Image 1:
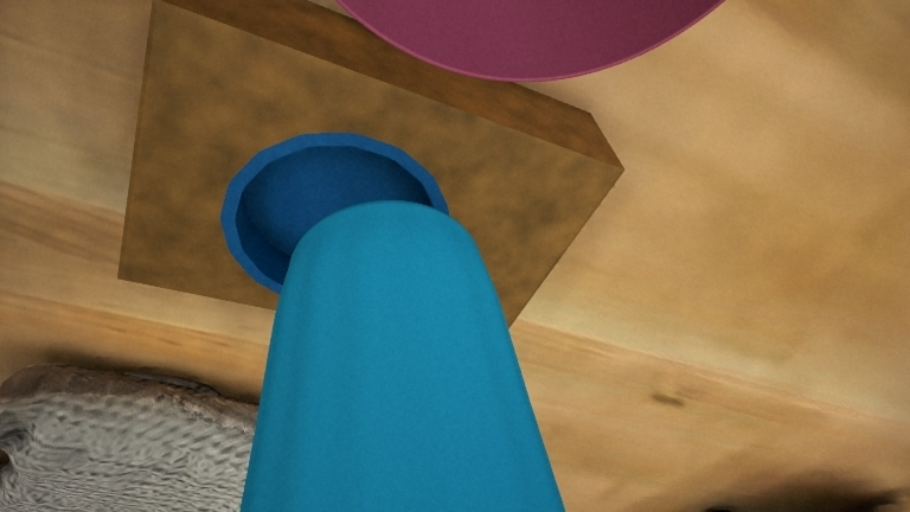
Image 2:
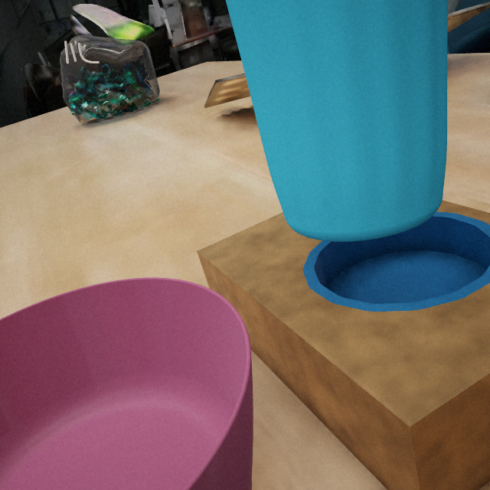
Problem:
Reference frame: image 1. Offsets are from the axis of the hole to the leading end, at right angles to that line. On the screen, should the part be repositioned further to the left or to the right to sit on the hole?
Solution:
It should be repositioned further to the left.

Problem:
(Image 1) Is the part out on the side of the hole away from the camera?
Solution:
Yes

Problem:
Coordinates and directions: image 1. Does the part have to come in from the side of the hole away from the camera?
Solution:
Yes

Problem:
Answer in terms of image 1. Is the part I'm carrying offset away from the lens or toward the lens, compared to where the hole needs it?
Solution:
It's offset away from the lens.

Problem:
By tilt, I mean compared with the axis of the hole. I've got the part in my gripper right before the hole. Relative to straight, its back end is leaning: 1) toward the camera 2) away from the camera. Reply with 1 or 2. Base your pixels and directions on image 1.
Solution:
2
